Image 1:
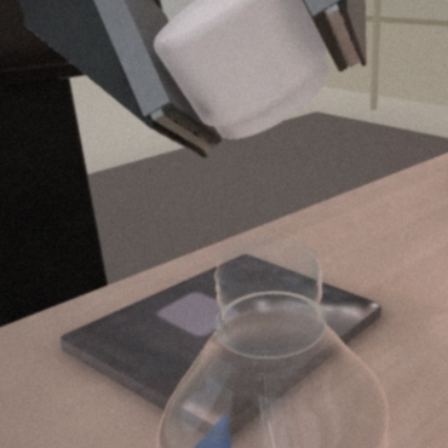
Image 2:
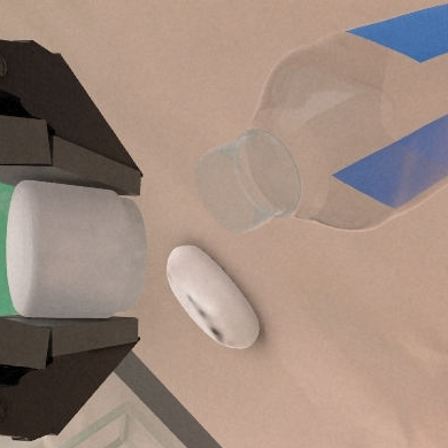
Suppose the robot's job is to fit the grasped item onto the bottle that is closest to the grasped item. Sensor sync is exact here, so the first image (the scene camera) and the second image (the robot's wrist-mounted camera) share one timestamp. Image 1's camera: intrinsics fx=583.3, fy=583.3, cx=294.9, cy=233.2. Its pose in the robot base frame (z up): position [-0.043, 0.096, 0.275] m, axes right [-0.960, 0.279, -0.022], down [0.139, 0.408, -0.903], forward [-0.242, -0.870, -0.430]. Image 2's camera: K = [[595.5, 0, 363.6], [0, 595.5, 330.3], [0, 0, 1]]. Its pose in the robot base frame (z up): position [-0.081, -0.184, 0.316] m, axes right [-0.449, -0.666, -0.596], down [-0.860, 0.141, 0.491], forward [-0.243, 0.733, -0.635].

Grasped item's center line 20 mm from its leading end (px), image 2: (39, 249)
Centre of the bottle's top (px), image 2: (229, 191)
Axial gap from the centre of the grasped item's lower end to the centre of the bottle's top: 40.9 mm
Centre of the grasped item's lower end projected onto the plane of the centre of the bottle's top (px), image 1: (279, 258)
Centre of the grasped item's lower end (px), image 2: (126, 255)
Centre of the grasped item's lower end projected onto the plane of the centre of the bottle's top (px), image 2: (242, 199)
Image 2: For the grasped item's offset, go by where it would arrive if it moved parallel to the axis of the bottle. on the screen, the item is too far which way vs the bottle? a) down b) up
a
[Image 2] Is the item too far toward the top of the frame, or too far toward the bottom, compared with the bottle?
Too far toward the bottom
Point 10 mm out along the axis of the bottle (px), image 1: (266, 231)
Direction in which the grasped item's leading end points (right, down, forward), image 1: [0.48, 0.71, 0.52]
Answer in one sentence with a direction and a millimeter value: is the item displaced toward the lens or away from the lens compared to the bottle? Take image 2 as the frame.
It is displaced 4.0 mm toward the lens.
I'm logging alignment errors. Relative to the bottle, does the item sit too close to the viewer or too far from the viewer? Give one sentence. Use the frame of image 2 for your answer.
It sits too close to the viewer.
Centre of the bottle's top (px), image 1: (268, 267)
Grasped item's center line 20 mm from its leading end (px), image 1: (225, 20)
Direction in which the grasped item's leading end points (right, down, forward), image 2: [0.76, -0.01, 0.65]
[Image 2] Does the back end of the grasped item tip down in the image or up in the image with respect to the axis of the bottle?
Up
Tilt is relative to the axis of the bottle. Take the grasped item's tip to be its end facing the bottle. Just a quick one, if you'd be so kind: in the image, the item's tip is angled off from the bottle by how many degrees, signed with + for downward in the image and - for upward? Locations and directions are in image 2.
+29°
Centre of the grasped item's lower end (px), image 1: (273, 99)
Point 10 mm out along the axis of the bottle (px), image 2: (204, 203)
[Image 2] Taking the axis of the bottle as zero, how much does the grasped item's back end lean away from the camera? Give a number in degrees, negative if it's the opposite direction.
4
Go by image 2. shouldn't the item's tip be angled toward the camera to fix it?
no
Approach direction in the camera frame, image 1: [0.02, 0.90, 0.43]
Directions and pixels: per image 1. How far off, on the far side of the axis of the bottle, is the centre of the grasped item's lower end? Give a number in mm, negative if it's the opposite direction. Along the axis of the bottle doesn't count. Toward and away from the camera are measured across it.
4.6
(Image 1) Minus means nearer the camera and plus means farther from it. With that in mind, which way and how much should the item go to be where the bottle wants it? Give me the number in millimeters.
-4.6 mm
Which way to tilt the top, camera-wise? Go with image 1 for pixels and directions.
Away from the camera.
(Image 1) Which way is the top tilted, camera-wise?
Toward the camera.
